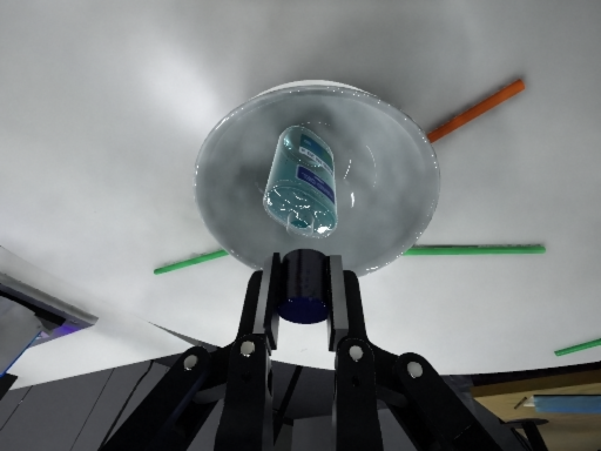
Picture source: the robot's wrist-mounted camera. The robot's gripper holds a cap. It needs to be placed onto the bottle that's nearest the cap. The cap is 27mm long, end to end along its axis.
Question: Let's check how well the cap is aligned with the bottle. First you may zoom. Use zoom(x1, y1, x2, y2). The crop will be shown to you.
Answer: zoom(210, 180, 370, 340)
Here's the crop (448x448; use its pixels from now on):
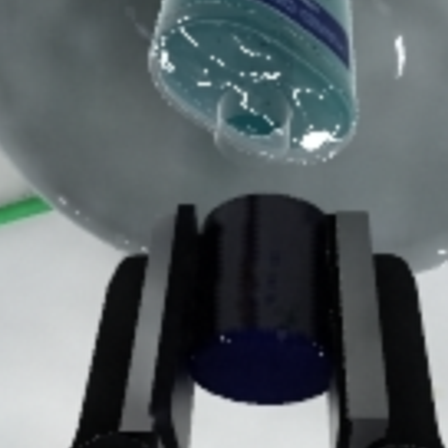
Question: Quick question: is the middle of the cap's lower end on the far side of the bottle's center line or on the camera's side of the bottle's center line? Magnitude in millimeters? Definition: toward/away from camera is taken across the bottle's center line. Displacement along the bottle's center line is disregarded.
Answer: 0.2 mm to the far side
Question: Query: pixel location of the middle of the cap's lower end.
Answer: [268, 233]
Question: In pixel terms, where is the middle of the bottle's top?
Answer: [253, 110]
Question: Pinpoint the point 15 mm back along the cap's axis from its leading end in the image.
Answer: [265, 308]
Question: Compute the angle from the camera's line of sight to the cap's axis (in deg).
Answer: 54
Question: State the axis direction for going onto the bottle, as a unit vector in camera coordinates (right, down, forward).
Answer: [0.06, -0.69, 0.73]
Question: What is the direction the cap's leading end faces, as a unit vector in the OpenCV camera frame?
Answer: [0.04, -0.72, 0.69]
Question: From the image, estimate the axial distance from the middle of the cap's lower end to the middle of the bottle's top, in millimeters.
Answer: 32.2
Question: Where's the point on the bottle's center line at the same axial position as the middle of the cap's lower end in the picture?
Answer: [242, 230]
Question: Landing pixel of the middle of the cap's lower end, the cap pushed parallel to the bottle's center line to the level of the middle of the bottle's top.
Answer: [275, 113]
